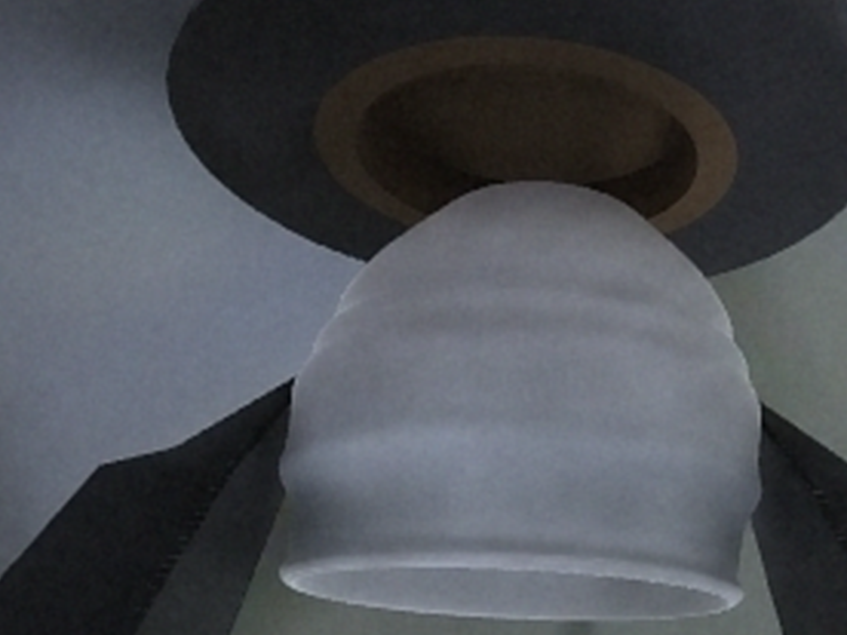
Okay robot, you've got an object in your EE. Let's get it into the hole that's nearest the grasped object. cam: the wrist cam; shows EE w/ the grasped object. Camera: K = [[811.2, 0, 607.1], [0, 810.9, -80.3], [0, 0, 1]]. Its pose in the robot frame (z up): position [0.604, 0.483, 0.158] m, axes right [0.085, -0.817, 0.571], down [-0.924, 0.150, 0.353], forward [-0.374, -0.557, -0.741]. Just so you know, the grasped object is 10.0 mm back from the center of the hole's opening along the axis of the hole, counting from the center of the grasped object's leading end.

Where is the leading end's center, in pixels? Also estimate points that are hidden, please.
(544, 226)
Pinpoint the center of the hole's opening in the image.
(527, 163)
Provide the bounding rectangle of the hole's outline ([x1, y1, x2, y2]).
[355, 64, 697, 237]
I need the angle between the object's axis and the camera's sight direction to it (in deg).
66°
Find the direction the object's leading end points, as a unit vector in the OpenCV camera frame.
[0.03, -0.71, 0.71]
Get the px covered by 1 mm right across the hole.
6.1
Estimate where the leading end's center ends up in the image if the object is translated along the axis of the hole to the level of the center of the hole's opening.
(550, 167)
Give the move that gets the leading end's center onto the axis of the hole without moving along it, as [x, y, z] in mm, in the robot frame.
[0.8, 3.3, -1.9]
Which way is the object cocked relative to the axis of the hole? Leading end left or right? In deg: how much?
0°
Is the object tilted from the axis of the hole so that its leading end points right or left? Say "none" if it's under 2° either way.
none
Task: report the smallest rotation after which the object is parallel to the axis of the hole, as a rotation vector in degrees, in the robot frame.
[0, 0, 0]
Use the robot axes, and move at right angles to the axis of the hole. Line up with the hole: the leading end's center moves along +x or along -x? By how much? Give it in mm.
+x, 0.8 mm
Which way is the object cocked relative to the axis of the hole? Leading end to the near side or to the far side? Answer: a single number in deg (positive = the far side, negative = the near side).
0
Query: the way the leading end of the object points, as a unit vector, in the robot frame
[0.39, -0.52, -0.76]
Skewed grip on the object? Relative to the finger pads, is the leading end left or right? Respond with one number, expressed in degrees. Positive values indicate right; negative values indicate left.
+1
